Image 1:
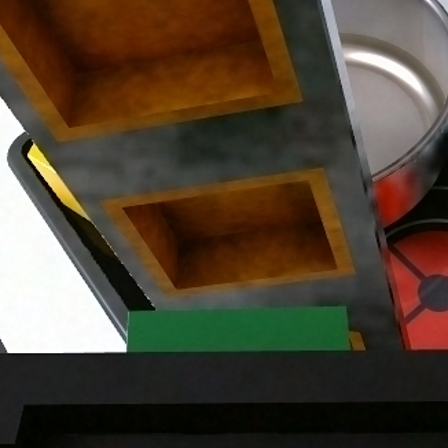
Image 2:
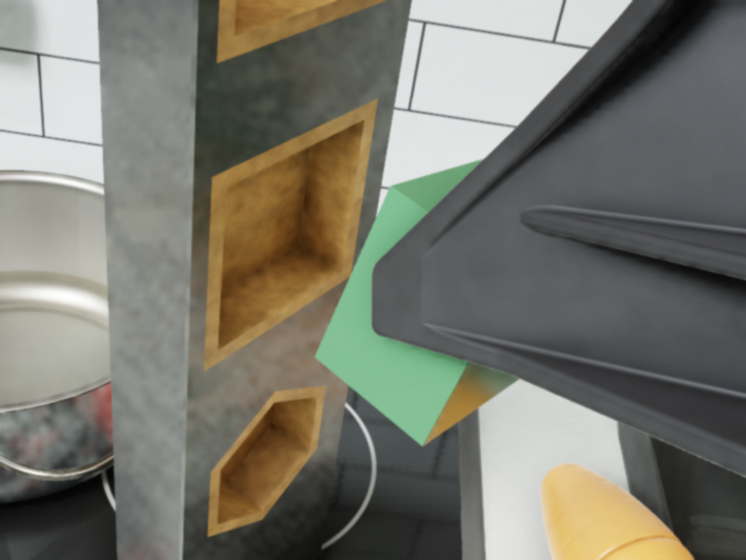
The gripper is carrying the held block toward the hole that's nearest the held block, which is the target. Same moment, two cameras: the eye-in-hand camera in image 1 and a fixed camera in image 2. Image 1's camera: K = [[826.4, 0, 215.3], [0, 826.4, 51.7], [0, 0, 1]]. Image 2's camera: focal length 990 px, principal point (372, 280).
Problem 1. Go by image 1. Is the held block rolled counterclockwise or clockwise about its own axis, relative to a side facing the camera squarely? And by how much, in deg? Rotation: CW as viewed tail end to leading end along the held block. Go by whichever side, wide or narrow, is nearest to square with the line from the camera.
counterclockwise, 1°
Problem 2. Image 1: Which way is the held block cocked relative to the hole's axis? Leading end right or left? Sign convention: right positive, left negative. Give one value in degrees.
0
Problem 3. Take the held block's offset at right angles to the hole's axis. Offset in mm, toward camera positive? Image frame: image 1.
9.3 mm
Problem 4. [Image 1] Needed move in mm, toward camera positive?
-9.3 mm
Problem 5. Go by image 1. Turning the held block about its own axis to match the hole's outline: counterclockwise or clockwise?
counterclockwise
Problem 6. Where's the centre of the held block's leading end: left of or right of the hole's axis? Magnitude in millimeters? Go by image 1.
right, 0.2 mm
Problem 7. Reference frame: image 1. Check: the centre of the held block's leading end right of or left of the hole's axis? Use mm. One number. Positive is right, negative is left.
+0.2
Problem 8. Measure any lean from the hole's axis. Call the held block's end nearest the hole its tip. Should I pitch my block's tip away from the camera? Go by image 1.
Yes.
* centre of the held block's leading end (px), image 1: (239, 339)
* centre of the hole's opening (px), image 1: (235, 240)
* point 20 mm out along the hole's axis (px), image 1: (237, 327)
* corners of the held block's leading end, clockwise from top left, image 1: (128, 311), (346, 305), (331, 362), (151, 366)
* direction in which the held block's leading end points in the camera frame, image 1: [-0.01, -0.82, 0.57]
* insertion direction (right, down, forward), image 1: [0.00, -0.74, 0.67]
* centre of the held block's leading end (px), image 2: (409, 252)
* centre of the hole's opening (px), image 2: (291, 233)
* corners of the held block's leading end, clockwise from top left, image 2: (390, 185), (498, 154), (424, 304), (314, 357)
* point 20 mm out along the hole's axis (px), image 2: (368, 279)
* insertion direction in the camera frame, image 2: [-0.78, -0.46, 0.43]
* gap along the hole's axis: 26.5 mm
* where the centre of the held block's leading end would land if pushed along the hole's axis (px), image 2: (303, 192)
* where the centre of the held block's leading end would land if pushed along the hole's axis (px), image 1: (236, 218)
